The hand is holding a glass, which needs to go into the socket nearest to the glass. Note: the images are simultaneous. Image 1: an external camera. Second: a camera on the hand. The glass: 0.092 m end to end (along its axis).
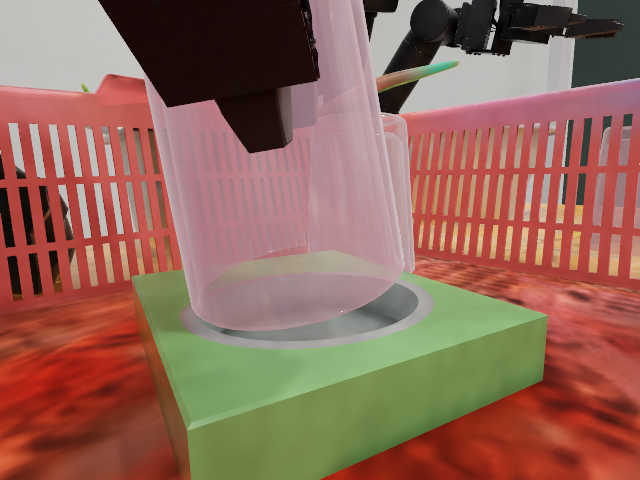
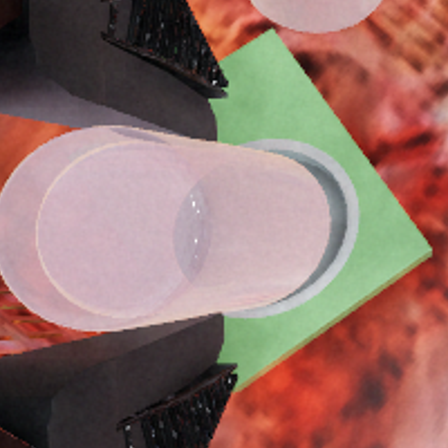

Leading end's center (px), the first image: (301, 277)
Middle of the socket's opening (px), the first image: (311, 299)
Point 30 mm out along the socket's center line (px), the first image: (308, 205)
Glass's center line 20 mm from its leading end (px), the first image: (290, 215)
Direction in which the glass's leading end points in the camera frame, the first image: [0.15, 0.93, 0.32]
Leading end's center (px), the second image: (249, 230)
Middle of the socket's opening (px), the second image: (262, 226)
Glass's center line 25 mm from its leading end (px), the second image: (220, 231)
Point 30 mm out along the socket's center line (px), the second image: (238, 211)
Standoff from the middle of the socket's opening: 8.0 mm
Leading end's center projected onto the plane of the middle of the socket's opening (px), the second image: (255, 234)
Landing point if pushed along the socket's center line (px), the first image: (302, 302)
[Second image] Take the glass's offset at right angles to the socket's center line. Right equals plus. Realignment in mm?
2.4 mm
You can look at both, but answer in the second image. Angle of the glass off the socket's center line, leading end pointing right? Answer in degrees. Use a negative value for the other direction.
6
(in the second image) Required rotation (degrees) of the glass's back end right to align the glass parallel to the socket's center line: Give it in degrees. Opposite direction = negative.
6
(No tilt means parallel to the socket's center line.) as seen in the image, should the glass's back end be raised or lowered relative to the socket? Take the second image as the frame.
it should be raised.
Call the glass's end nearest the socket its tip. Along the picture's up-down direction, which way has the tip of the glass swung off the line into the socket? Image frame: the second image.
Upward
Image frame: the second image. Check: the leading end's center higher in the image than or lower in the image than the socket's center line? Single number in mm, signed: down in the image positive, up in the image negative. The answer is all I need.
3.1
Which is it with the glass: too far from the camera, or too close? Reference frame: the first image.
Too close to the camera, 2.7 mm.
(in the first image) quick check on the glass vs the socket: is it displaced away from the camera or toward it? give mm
toward the camera, 2.7 mm
